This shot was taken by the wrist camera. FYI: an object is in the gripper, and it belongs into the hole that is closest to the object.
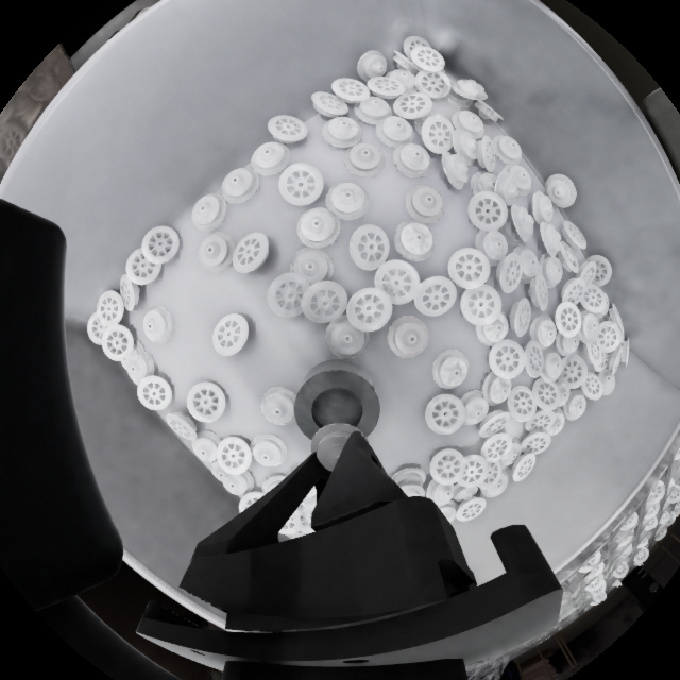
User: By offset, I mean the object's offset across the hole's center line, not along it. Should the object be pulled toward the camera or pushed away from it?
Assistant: pulled

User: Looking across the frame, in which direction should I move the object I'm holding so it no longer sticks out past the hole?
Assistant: To the left.
